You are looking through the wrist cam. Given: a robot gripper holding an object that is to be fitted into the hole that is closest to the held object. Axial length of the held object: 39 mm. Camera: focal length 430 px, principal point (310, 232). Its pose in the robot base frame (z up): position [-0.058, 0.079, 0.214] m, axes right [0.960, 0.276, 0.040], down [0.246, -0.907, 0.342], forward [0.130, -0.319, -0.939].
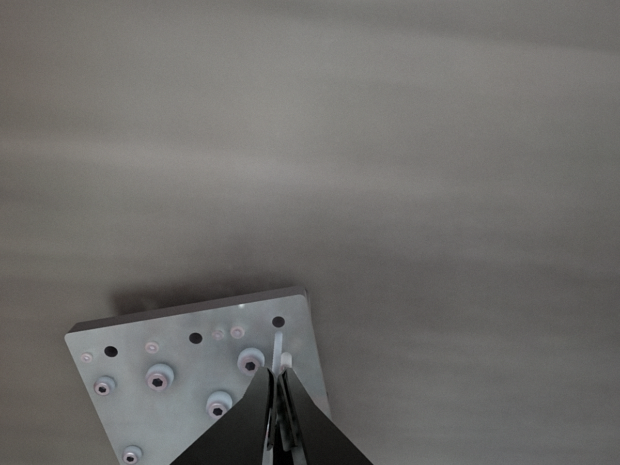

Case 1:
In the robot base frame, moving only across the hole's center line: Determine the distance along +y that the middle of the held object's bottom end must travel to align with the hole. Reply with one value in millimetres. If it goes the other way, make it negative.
5
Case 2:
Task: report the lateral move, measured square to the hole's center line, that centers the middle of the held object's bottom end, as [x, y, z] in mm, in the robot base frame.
[-1.4, 4.7, 0.0]
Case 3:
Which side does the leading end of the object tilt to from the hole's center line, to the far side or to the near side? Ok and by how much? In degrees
1 degree to the near side
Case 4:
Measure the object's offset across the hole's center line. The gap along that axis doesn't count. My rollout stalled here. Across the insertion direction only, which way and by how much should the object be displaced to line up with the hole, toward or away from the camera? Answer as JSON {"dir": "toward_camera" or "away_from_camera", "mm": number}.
{"dir": "toward_camera", "mm": 5}
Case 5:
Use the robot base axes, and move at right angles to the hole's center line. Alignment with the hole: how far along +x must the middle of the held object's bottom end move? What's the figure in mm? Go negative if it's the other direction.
-1
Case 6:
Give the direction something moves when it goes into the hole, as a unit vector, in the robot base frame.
[0.00, 0.00, -1.00]
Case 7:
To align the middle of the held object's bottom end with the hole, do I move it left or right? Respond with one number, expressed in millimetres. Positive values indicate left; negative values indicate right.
0
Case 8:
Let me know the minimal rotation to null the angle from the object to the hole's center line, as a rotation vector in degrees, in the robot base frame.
[-1, 1, 0]
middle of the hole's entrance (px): (278, 321)
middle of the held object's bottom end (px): (278, 333)
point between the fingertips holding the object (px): (274, 385)
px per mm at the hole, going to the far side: 1.9
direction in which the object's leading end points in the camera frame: [-0.03, -0.35, 0.94]
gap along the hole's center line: 2 mm
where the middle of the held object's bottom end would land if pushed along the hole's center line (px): (279, 331)
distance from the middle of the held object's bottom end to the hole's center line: 5 mm
